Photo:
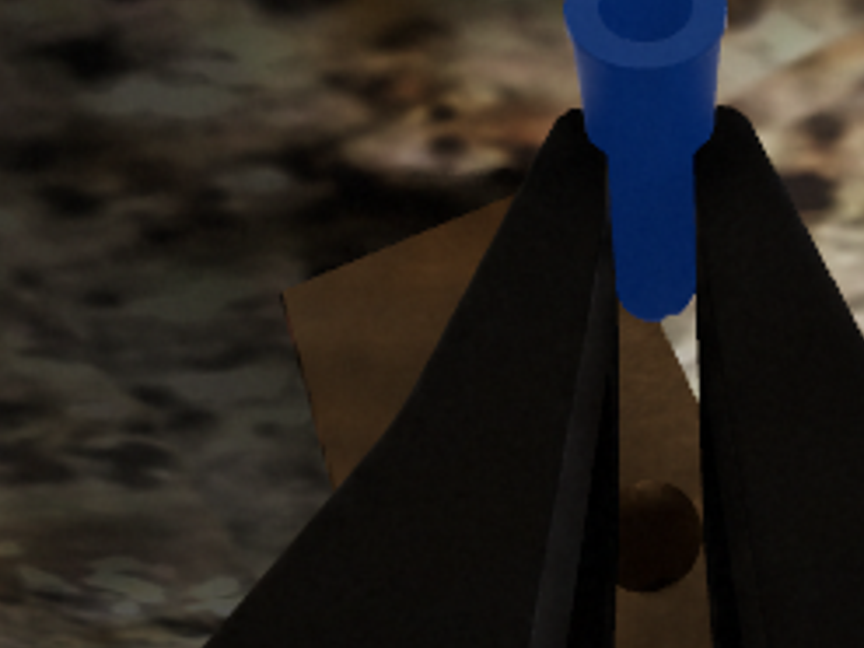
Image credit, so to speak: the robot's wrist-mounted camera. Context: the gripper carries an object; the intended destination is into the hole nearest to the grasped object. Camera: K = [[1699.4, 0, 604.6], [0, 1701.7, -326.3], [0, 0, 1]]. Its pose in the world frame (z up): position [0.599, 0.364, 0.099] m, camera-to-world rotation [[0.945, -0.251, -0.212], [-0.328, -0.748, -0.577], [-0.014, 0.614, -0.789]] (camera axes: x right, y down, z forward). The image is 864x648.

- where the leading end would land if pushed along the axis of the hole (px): (700, 529)
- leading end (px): (655, 294)

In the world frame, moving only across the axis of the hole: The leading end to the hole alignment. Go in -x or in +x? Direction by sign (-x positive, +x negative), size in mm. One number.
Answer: 4.1
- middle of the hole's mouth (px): (647, 535)
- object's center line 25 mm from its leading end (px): (646, 40)

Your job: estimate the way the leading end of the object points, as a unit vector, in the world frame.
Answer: [-0.29, -0.96, 0.03]

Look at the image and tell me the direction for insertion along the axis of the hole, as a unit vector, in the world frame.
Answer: [-0.21, -0.98, 0.00]

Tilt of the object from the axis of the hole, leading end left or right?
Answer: left

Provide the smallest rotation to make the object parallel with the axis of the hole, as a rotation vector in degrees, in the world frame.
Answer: [1, 0, 5]
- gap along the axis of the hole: 32.7 mm

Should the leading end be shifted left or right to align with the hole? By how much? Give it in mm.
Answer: left, 4.2 mm
